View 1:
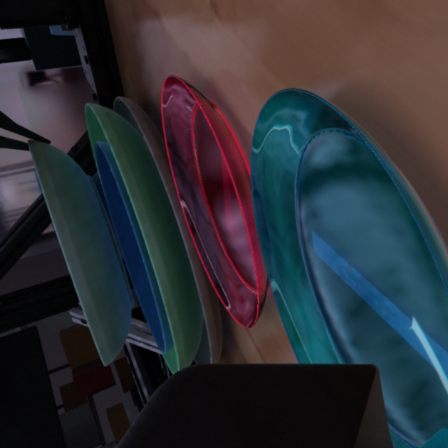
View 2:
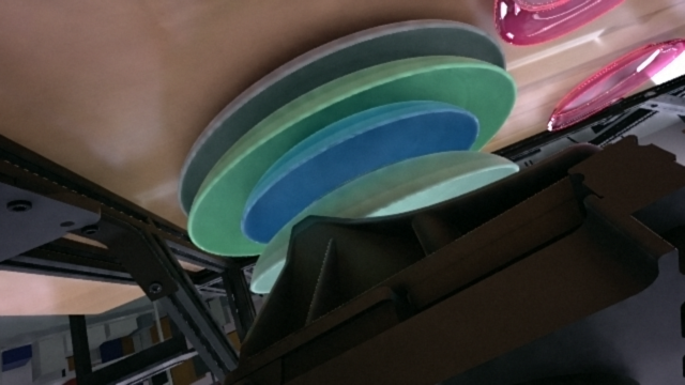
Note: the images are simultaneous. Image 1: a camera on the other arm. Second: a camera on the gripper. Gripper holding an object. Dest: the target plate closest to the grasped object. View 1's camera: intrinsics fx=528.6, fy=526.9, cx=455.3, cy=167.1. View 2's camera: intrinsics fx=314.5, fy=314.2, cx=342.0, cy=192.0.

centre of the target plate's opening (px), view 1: (129, 248)
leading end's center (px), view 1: (113, 240)
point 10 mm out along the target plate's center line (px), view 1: (116, 252)
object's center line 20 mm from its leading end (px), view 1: (86, 248)
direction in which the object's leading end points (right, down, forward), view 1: [0.77, -0.26, 0.58]
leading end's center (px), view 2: (366, 198)
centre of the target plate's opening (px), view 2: (363, 191)
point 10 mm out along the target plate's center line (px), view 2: (368, 202)
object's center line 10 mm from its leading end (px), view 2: (371, 210)
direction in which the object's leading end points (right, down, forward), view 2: [-0.39, -0.87, 0.31]
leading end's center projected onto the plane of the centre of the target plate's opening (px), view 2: (361, 187)
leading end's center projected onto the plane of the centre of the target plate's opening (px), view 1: (126, 237)
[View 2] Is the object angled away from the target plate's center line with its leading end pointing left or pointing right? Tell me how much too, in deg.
0°
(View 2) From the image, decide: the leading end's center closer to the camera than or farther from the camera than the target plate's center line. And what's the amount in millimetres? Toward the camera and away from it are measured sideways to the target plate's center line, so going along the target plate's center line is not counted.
12 mm closer
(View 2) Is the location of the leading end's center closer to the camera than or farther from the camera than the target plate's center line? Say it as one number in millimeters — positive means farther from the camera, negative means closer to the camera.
-12
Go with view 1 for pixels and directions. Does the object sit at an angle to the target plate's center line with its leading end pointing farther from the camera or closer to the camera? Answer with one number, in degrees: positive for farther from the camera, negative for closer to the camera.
-1
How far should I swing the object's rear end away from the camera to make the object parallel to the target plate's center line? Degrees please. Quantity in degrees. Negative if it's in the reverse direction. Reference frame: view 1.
-1
